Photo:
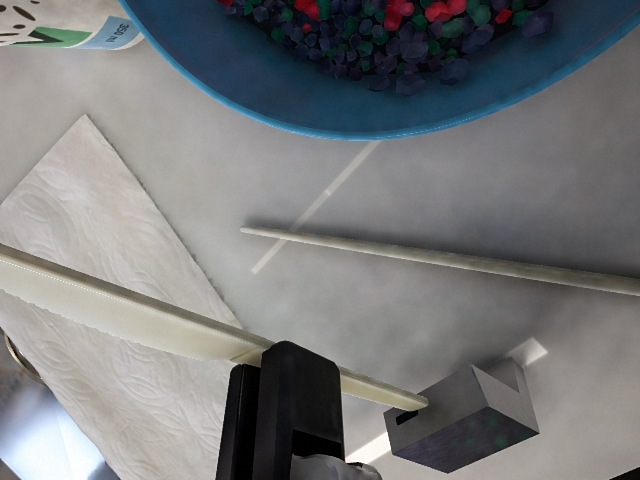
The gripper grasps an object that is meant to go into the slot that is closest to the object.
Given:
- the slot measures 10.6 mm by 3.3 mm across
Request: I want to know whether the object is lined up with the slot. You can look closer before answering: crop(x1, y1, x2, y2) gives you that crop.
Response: crop(360, 340, 470, 450)
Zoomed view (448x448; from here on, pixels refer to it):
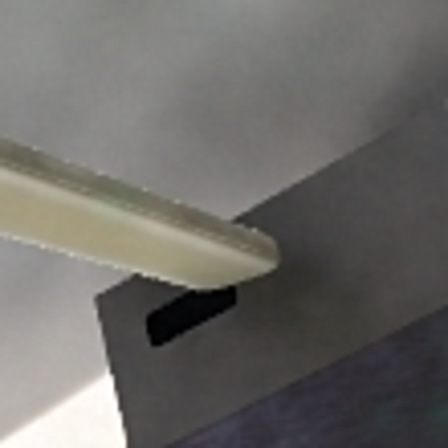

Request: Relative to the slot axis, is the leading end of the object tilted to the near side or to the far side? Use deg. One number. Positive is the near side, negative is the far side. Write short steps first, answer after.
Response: If it were straight, the object would be seen about 39° from end-on
It's seen about 31° from end-on
Its tail end leans 39 - 31 = 8° to the near side, so its leading end points to the far side
Final answer: -8

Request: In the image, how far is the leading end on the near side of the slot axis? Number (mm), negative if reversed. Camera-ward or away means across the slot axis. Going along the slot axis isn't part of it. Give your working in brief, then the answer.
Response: Leading end at [246, 267], slot at [190, 310]
Gap along the axis ≈ 0.7 mm
Pushed straight in, it lands at [250, 269]
Its miss has a component of 45.2 px to the near side
Scale that way ≈ 8.96 px/mm
Offset = 45.2 / 8.96 = 5.0 mm
Final answer: +5.0

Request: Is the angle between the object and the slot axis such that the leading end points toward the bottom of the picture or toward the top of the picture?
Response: up

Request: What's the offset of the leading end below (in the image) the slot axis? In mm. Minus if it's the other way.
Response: -5.5

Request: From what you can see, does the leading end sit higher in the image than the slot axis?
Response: yes

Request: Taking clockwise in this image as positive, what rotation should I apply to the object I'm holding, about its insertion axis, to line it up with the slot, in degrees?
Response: -6°

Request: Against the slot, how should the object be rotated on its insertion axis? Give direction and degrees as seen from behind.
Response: Anticlockwise 6°

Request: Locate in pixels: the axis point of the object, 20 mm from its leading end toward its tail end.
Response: [121, 226]

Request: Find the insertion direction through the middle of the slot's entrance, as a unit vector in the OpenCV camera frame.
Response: [0.73, 0.48, 0.49]

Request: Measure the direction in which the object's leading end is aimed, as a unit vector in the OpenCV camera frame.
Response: [0.68, 0.42, 0.60]
